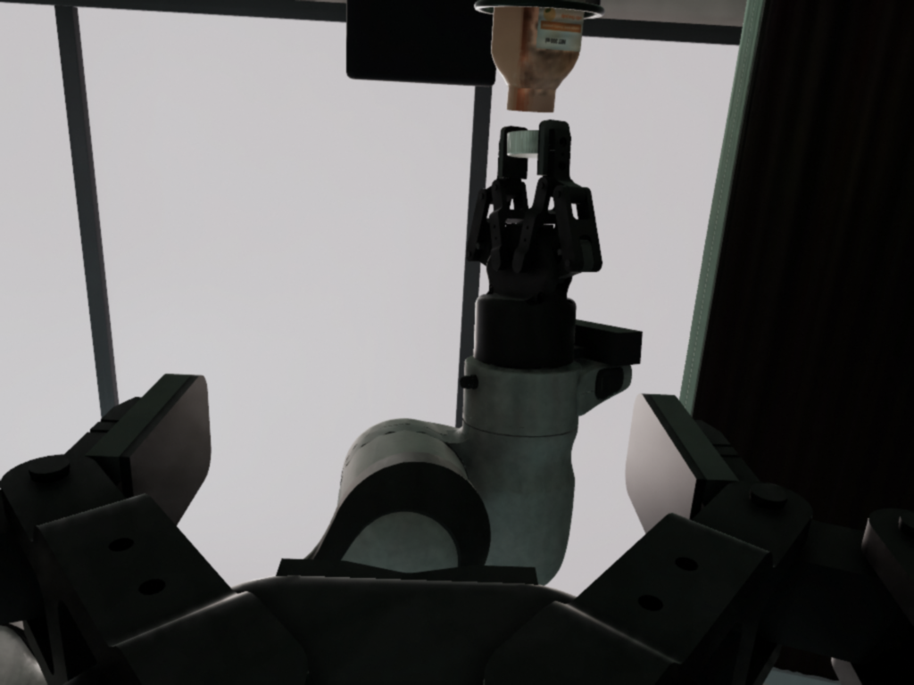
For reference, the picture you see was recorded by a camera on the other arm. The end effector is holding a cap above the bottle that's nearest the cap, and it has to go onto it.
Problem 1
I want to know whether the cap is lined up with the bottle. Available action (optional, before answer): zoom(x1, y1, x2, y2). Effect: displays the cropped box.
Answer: zoom(440, 70, 570, 200)
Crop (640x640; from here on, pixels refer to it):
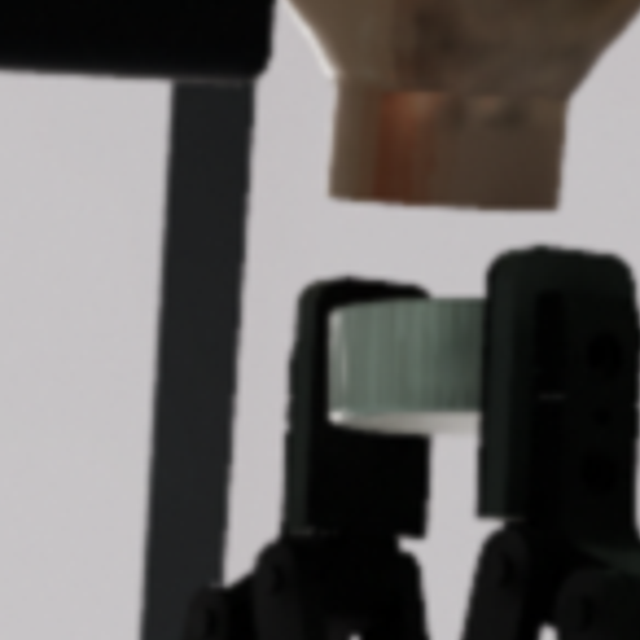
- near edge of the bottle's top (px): (440, 207)
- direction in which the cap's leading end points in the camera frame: [0.02, -0.99, -0.16]
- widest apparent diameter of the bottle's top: 236 px
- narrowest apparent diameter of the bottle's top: 7 px

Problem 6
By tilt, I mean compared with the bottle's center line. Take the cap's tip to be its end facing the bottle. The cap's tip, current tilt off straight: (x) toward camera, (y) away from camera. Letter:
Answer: y

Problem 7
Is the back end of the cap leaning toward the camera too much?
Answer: Yes
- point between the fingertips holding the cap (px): (460, 310)

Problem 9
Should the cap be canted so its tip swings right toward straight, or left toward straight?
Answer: Right

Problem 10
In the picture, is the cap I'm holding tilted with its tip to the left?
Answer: Yes
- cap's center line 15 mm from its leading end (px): (466, 419)

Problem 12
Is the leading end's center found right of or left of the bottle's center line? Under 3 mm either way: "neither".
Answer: right

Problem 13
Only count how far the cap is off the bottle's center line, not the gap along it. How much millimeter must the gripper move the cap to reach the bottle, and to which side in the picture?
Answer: 5.6 mm to the left
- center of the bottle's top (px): (441, 204)
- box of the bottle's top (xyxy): [324, 196, 559, 211]
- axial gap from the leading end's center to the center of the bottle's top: 15.1 mm
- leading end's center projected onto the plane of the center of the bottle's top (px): (479, 207)
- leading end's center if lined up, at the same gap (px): (432, 309)
